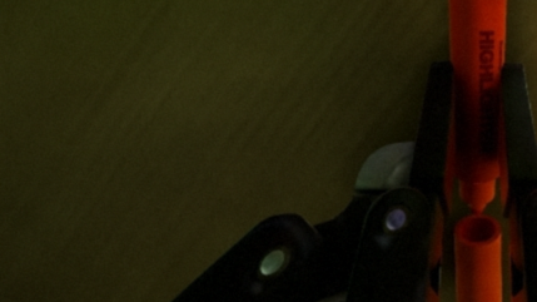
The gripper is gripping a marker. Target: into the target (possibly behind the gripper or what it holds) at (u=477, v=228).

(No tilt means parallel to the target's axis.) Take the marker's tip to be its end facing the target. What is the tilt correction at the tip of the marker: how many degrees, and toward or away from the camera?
7° toward the camera

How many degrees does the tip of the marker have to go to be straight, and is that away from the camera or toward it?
7°, toward the camera

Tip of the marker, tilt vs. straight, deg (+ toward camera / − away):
-7°
